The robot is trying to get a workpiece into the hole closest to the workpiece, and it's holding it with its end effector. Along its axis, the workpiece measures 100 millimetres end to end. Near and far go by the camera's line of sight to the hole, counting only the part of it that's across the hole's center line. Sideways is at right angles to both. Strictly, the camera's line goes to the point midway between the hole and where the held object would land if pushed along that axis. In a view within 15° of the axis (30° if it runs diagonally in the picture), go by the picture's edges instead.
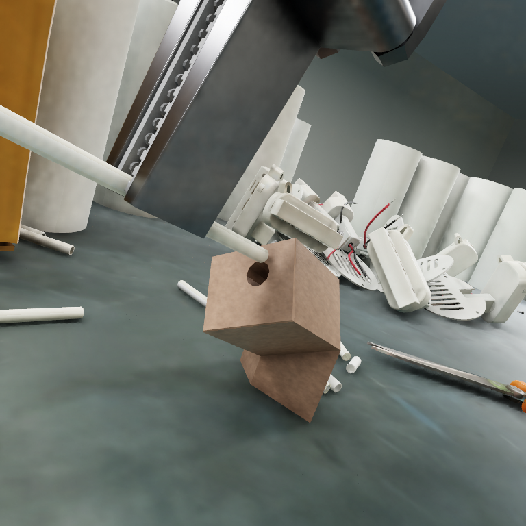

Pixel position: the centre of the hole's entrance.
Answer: (257,273)
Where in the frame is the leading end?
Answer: (262,255)
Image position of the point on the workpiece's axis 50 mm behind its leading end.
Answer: (149,197)
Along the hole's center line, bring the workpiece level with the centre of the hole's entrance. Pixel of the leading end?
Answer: (266,258)
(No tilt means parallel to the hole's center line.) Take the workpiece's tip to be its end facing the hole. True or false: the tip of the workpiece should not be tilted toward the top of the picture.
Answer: True
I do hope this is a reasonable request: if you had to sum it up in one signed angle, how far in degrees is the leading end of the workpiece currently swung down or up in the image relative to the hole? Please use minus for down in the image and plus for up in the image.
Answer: +7.0°
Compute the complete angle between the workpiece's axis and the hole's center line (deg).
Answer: 7.0°
